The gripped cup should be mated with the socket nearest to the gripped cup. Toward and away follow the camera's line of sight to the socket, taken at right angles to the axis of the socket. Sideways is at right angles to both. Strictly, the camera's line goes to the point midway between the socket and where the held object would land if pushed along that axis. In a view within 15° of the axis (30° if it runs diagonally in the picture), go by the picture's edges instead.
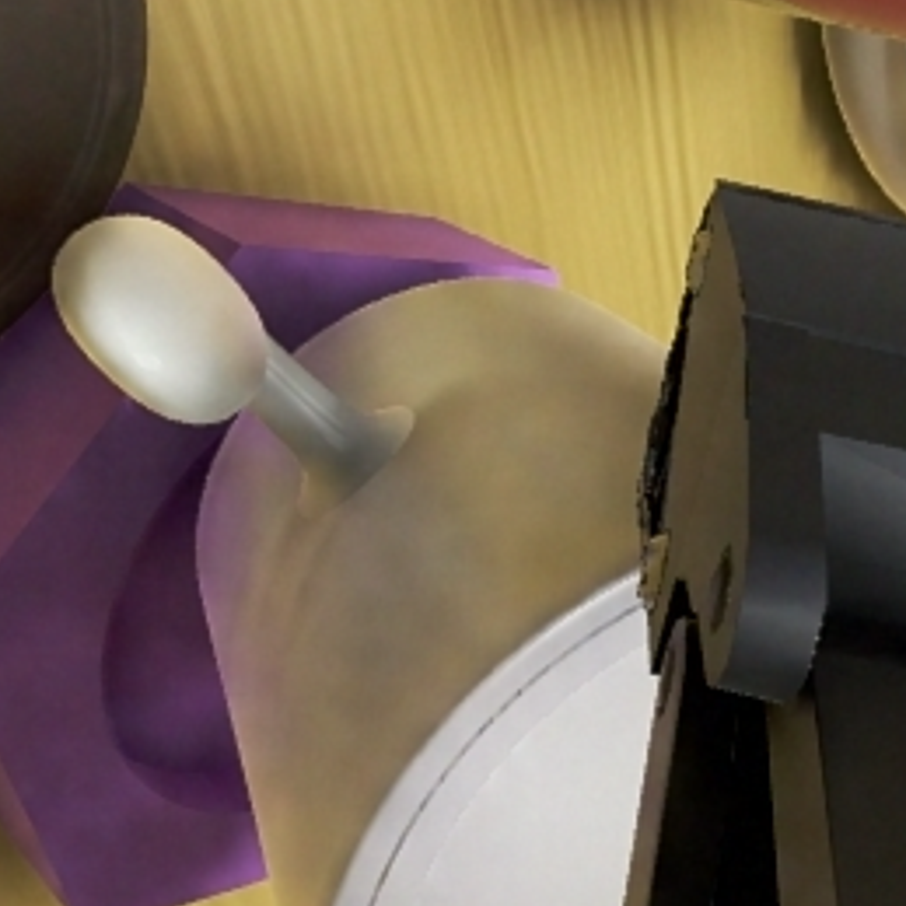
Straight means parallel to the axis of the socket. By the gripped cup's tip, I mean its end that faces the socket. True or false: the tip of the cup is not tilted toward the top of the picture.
False
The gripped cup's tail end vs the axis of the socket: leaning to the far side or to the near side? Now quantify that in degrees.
near side, 18°
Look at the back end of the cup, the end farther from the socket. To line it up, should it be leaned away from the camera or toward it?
Away
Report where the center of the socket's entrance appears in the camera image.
(337, 585)
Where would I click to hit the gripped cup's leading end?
(453, 508)
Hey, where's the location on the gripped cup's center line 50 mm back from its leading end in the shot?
(580, 688)
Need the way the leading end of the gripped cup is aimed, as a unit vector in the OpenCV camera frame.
[-0.39, -0.32, 0.87]
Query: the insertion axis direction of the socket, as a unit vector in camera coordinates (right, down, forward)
[-0.69, -0.32, 0.65]
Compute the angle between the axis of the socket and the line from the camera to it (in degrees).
47°
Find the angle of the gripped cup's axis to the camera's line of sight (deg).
33°
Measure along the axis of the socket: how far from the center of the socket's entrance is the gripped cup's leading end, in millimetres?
15 mm
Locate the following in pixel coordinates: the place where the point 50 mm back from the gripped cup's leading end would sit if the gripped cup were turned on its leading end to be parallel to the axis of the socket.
(697, 665)
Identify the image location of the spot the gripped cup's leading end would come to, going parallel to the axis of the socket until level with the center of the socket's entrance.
(393, 470)
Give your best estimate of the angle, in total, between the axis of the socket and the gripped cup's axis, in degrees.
22°
